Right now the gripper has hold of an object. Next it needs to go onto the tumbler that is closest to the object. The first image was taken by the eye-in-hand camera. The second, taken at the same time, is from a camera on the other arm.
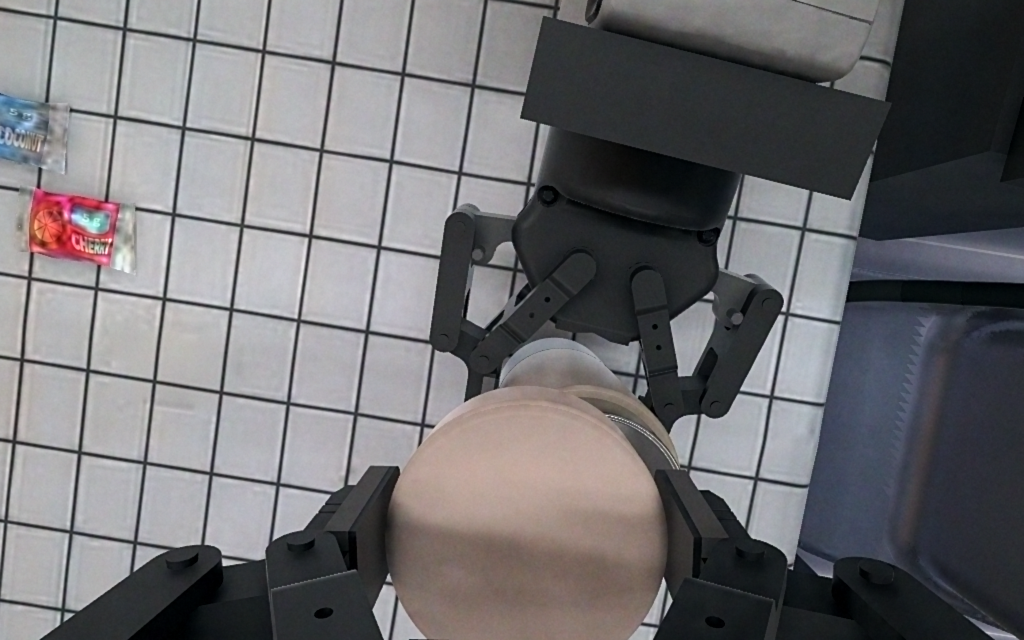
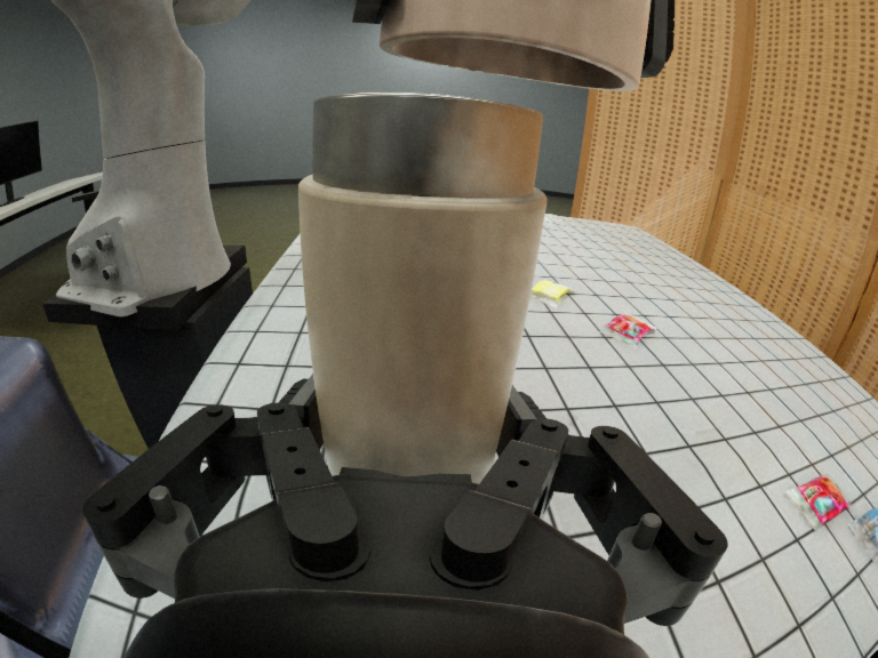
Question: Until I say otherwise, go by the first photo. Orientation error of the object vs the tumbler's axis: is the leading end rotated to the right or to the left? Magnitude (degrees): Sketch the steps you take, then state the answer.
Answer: Leading end at (526, 505)
20 mm back along its center line: (525, 534)
If it were straight, that would be at (527, 538)
The difference has a component of 1.4 px to the left
At about 4.33 px/mm, that's 1.4 / 4.33 = 0.3 mm
Its rear end leans asin(0.3 / 20) = 1° that way, so its leading end points to the right
So: 1° right

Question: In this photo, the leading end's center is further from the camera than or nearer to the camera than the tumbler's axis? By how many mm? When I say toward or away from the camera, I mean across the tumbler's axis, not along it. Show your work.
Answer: The first photo: leading end at (526, 505), tumbler at (589, 509)
The second photo: leading end at (509, 63), tumbler at (428, 102)
Let g be the gap along the axis, d the offset away from the first photo's camera, and s the offset to the right in the first photo
s ≈ -16.7 mm
In the first photo it looks -5.3 mm out along the axis: 0.38 g + 0.92 d + 0.11 s = -5.3
In the second photo it looks 12.3 mm out along the axis: 1.0 g - 0.06 d + 0.02 s = 12.3
Solving: g = 12.1 mm, d = -8.8 mm
So: 8.8 mm nearer

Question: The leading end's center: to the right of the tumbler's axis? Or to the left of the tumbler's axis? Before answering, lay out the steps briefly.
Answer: Leading end at (526, 505), tumbler at (589, 509)
Gap along the axis ≈ 12.3 mm
Pushed straight on, it lands at (525, 489)
Its miss has a component of 58.9 px to the left
Scale that way ≈ 3.52 px/mm
Offset = 58.9 / 3.52 = 16.7 mm
So: Left

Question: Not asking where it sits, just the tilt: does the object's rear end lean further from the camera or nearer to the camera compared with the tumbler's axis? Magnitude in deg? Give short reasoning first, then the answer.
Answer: If it were straight, the object would be seen about 21° from end-on
It's seen about 19° from end-on
Its rear end leans 21 - 19 = 2° nearer to the camera, so its leading end points further from the camera
So: 2° nearer
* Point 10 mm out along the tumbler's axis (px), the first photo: (593, 523)
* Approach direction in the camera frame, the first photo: [0.01, -0.07, 1.00]
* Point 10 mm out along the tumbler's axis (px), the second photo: (431, 64)
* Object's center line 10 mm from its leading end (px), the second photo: (514, 27)
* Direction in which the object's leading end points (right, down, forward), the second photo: [-0.11, 0.84, 0.52]
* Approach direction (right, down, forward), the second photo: [-0.07, 0.87, 0.49]
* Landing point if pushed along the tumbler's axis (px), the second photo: (504, 109)

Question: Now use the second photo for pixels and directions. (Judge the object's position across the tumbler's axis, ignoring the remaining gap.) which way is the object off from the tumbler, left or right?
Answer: right

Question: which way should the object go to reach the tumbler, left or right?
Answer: left
